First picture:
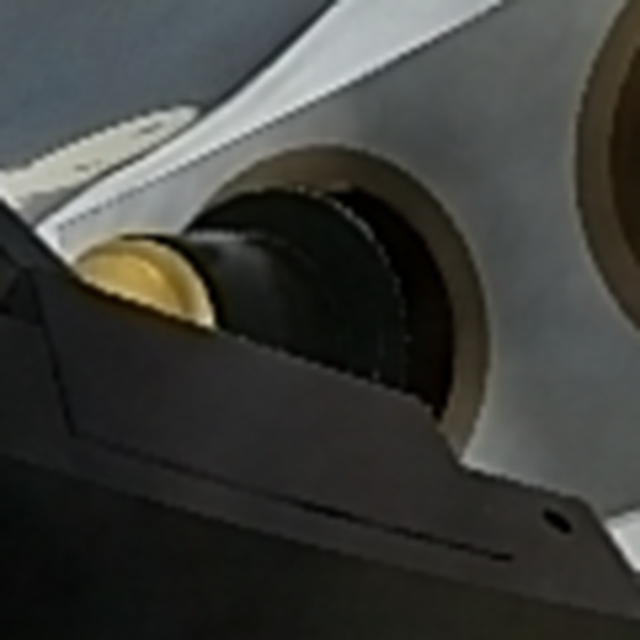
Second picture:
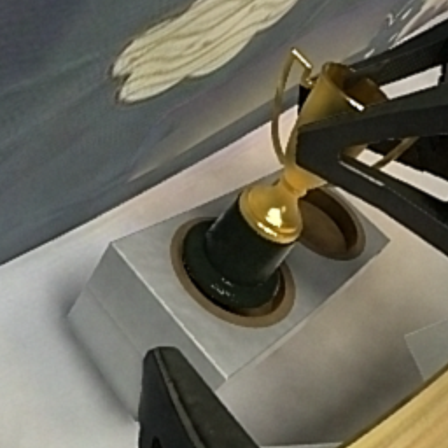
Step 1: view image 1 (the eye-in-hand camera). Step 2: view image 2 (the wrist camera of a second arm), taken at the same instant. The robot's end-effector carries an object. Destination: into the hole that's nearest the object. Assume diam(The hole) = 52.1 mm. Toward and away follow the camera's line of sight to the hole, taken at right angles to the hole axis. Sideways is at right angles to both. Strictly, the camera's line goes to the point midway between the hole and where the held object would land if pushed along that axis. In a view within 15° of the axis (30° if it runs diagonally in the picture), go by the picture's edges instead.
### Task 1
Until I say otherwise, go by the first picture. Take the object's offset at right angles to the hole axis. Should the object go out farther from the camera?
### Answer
No

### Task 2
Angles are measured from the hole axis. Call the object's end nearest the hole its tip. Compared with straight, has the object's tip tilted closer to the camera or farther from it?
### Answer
Farther from the camera.

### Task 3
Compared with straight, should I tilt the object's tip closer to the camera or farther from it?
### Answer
Closer to the camera.

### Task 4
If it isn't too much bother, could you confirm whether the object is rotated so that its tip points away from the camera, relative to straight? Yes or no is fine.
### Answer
Yes
